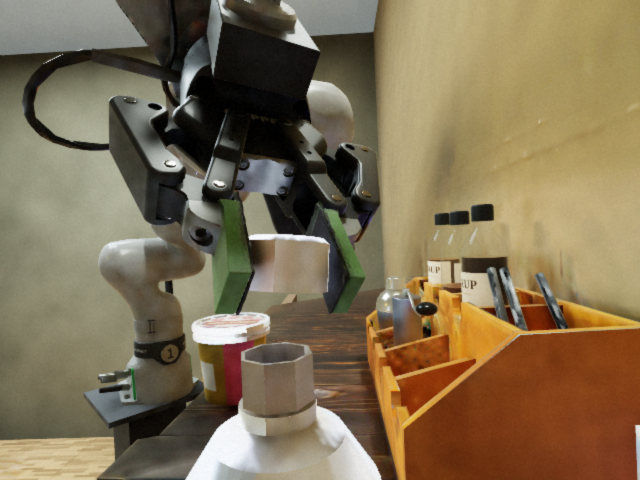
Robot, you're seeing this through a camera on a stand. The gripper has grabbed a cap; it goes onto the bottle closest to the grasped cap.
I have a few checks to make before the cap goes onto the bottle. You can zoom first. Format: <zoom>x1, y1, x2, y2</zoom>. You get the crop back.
<zoom>220, 220, 400, 400</zoom>
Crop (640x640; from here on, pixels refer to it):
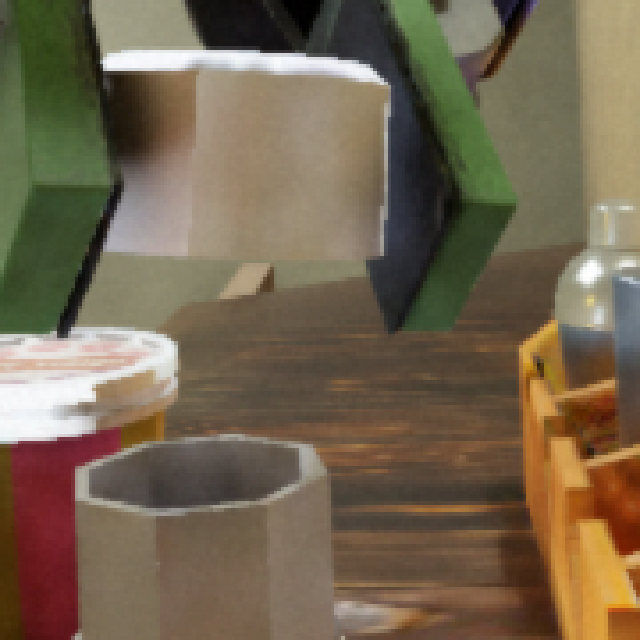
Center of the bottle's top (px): (200, 470)
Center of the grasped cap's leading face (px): (232, 250)
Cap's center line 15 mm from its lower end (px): (238, 113)
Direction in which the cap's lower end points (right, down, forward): [-0.04, 1.00, -0.08]
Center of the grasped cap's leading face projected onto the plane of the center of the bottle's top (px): (241, 452)
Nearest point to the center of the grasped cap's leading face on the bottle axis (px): (190, 260)
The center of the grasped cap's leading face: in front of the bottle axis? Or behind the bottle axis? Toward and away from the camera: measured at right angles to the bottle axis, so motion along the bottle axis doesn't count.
Behind
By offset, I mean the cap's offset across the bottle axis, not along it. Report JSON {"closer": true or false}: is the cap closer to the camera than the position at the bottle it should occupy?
{"closer": false}
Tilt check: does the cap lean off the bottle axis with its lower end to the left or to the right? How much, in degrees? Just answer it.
5° left
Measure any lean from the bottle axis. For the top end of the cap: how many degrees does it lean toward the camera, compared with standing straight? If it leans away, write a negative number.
-5°
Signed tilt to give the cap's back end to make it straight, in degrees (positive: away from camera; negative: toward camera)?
-5°
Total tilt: 7°
